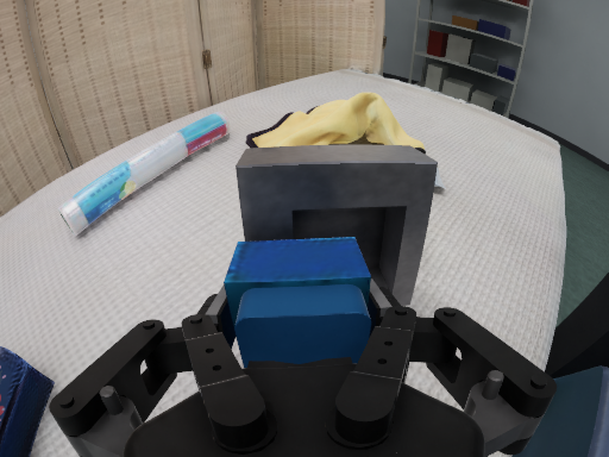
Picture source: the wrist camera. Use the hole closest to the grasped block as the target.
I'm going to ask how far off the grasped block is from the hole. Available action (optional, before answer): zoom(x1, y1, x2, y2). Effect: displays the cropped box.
zoom(180, 120, 510, 450)
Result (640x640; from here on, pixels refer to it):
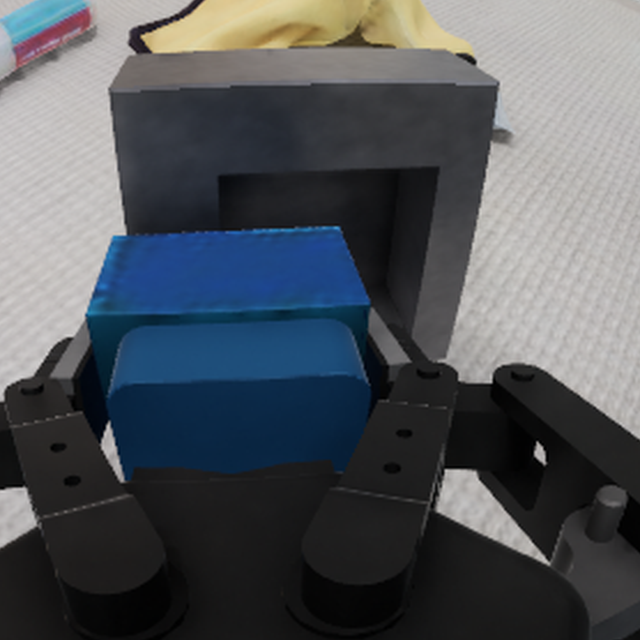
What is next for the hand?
Tilt the grasped block's back end 3° farther from the camera, pivoting on its leading end. Shift the grasped block 32.3 mm right and 5.9 mm closer to the camera. Then slide it straight in.
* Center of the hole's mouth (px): [327, 268]
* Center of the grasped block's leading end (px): [230, 325]
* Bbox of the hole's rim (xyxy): [217, 166, 439, 354]
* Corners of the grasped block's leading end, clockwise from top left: [112, 235], [339, 225], [327, 396], [140, 404]
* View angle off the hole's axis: 36°
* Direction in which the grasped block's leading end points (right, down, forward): [-0.04, -0.42, 0.91]
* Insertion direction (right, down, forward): [-0.06, -0.47, 0.88]
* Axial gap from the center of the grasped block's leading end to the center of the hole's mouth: 11.2 mm
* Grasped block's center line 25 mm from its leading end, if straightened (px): [233, 385]
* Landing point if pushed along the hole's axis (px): [228, 303]
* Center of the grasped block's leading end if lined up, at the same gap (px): [334, 289]
